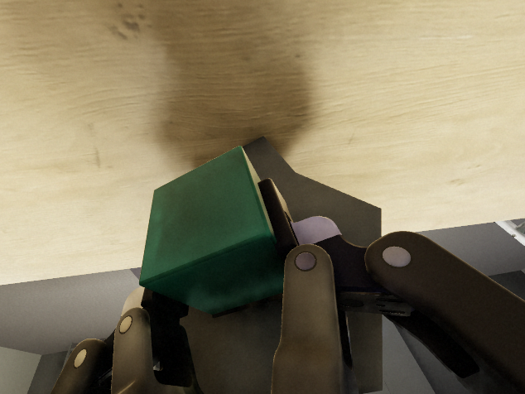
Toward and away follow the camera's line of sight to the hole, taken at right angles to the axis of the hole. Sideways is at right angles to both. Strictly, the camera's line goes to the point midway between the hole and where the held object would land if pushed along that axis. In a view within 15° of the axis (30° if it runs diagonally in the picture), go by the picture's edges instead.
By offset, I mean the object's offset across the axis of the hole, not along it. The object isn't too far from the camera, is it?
No, it isn't.
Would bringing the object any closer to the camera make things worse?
Yes
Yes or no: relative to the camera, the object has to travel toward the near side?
No
